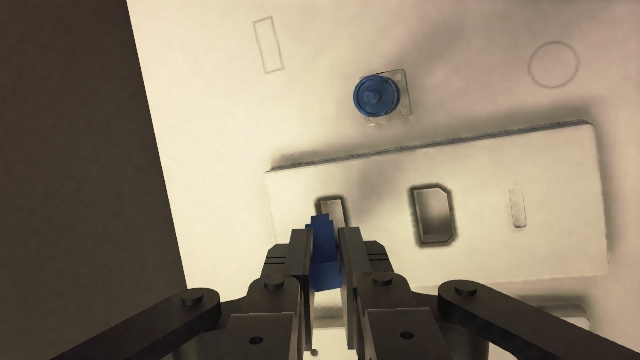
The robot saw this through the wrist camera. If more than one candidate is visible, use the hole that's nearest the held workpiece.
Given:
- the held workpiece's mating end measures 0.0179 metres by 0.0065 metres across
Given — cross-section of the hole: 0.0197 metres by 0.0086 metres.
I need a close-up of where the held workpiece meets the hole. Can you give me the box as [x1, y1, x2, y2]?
[260, 180, 370, 290]
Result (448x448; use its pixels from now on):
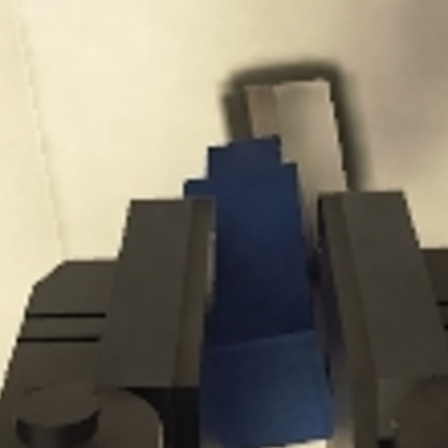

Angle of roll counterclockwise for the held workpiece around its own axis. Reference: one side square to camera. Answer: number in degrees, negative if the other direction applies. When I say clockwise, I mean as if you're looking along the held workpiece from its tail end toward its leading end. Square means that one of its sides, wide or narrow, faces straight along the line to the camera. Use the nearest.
11

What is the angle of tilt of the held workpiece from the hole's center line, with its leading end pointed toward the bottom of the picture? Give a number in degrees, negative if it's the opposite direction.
-11

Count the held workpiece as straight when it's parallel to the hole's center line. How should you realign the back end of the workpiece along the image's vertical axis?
Tilt it up

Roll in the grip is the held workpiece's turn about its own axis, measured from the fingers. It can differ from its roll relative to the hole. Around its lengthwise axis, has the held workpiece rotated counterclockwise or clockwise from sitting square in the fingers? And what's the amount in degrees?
Counterclockwise, 11 degrees

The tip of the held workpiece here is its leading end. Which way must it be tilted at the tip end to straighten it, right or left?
right

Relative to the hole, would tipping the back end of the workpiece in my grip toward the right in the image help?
No

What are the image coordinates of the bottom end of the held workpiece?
(265, 230)

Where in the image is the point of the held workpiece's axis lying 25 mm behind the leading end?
(270, 385)

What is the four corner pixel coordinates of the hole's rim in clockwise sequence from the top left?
(241, 90), (330, 80), (363, 285), (275, 292)

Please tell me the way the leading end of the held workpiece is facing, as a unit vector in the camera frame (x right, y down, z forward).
[0.00, -0.35, 0.94]

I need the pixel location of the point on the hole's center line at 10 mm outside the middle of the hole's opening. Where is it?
(275, 216)

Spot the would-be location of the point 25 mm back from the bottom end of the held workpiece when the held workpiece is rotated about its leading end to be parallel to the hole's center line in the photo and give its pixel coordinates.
(178, 322)

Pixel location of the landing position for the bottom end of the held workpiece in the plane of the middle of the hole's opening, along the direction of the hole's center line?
(302, 191)
